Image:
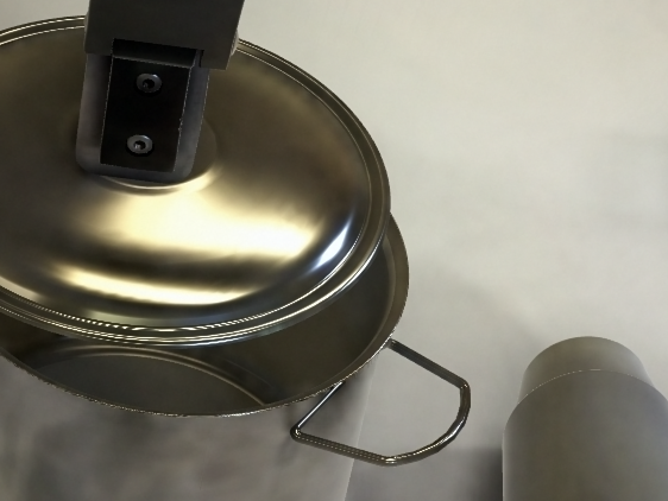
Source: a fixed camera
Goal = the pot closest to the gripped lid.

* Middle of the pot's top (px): (172, 244)
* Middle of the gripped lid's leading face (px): (139, 173)
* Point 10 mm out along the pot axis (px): (178, 206)
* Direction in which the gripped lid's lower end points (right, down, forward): [-0.18, 0.76, 0.62]
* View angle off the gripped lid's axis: 50°

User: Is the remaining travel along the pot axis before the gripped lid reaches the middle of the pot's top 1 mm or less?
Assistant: No
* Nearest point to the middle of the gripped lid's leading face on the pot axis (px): (186, 160)
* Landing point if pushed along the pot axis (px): (126, 257)

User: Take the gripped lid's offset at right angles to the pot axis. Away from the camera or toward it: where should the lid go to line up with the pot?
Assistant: Away from it

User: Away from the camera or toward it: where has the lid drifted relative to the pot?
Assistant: Toward it

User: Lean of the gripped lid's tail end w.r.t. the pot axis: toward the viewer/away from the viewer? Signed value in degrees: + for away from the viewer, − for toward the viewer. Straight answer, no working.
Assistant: 0
